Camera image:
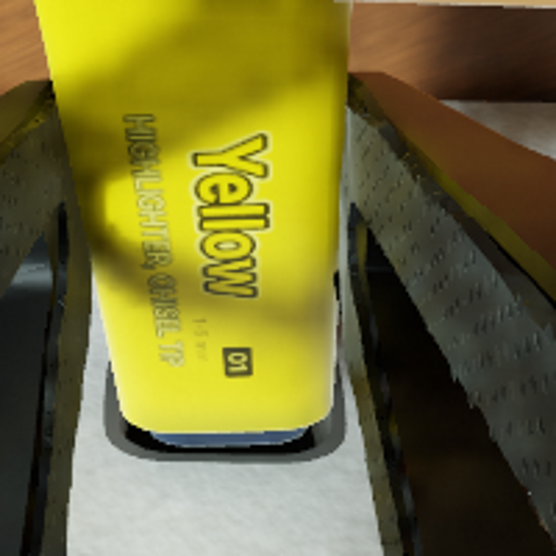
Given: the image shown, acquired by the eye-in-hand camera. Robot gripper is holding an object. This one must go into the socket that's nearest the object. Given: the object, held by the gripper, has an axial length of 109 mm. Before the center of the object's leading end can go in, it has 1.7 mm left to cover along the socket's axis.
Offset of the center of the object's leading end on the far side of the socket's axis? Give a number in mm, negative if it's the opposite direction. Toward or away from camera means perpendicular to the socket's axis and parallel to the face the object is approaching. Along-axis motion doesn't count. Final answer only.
-3.0
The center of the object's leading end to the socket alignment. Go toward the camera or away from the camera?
away
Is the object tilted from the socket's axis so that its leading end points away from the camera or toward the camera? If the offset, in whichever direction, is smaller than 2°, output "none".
none
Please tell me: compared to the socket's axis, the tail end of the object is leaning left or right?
left
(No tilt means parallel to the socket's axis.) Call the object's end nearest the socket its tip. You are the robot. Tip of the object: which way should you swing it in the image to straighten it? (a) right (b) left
b
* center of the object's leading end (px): (228, 411)
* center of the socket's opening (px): (224, 394)
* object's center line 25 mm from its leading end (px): (218, 285)
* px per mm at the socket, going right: 8.2
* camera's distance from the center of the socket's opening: 13.1 cm
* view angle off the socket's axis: 29°
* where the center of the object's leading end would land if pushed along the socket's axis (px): (227, 418)
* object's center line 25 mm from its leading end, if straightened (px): (236, 286)
